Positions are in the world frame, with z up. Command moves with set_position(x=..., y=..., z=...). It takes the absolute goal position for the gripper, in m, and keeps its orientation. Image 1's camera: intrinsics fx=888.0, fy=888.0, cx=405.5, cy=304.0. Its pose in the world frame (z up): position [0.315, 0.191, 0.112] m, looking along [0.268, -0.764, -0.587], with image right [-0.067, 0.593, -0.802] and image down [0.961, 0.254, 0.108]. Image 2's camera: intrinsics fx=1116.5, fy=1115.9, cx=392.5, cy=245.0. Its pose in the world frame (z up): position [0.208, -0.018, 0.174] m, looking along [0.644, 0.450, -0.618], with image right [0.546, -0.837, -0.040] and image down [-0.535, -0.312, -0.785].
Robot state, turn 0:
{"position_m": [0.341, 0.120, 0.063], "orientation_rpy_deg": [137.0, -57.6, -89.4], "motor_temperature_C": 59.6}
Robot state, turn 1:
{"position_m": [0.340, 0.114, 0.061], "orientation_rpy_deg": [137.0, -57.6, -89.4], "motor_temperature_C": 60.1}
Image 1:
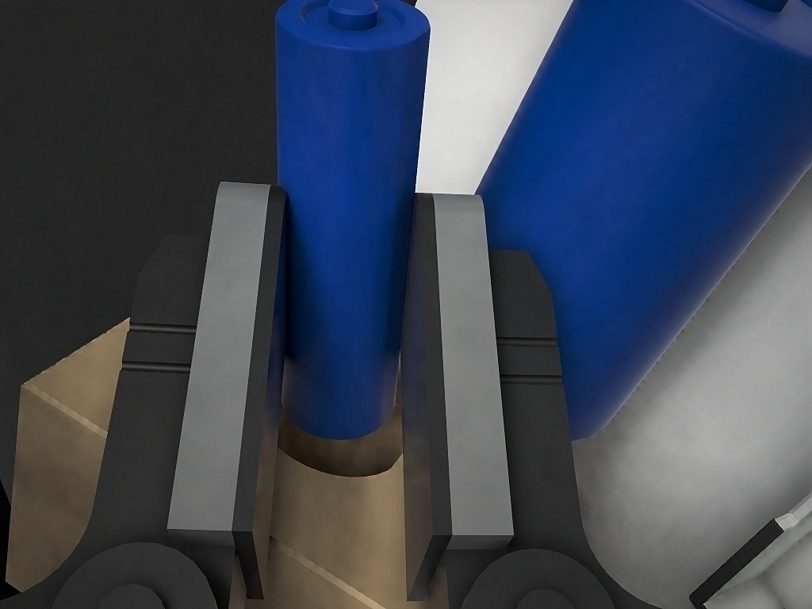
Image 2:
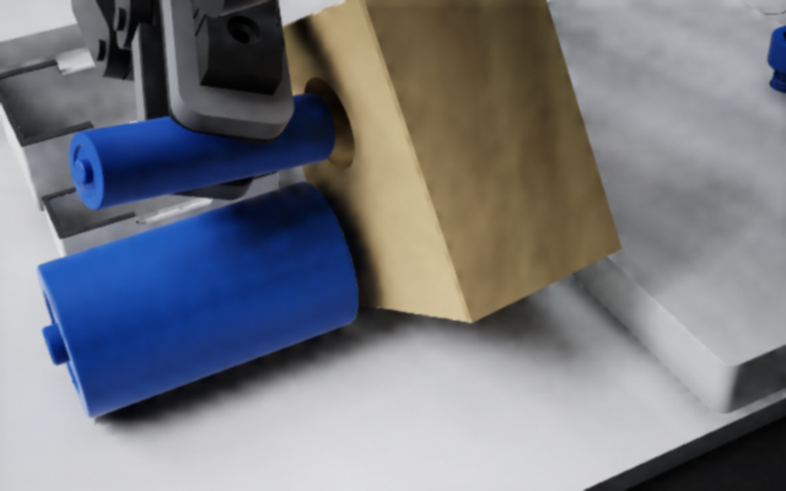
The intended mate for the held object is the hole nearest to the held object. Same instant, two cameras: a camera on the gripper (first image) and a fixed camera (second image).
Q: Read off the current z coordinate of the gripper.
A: 0.061
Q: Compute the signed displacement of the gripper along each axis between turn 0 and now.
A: [-0.001, -0.006, -0.002]
